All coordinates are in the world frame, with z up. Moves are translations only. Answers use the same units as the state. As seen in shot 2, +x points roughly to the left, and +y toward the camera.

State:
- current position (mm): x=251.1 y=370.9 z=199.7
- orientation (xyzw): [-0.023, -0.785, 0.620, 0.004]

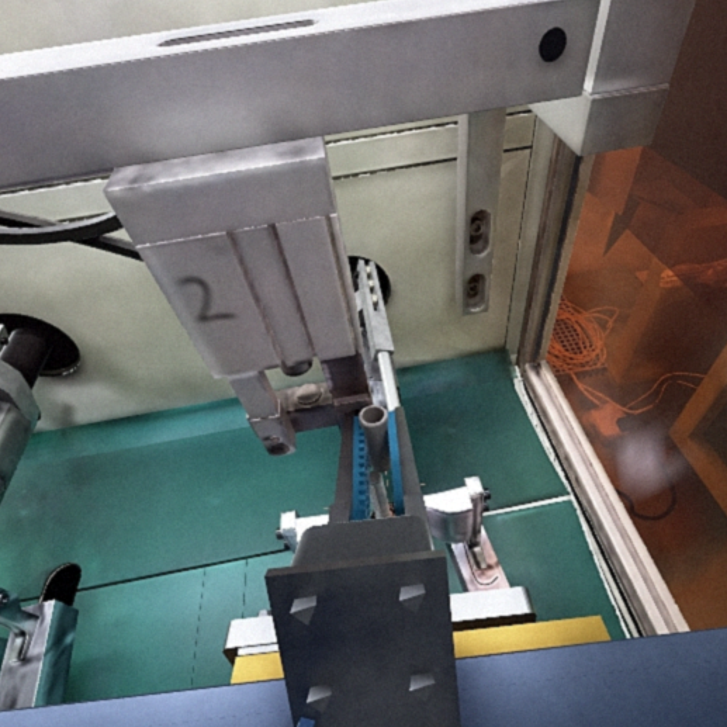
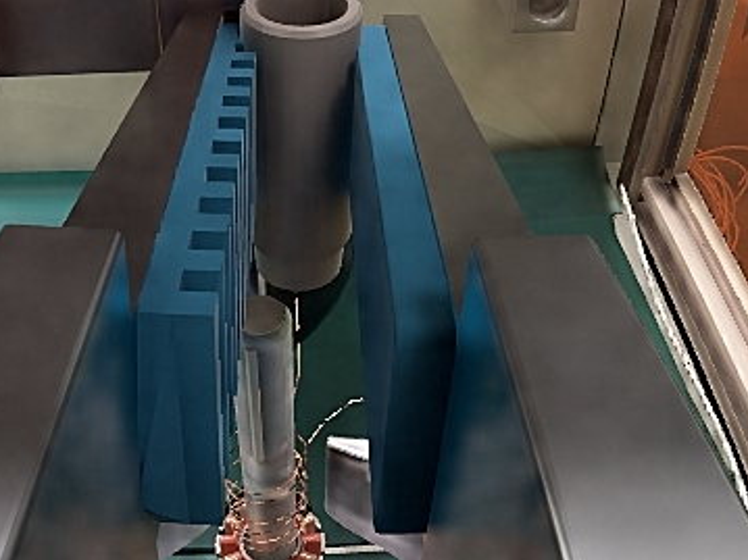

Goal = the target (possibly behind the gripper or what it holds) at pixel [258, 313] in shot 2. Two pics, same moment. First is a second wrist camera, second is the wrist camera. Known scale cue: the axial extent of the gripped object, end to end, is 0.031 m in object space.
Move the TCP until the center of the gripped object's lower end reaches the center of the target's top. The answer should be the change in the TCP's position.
x=4.5 y=1.5 z=-6.9

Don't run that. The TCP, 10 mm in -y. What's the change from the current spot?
x=0.0 y=-10.0 z=0.0
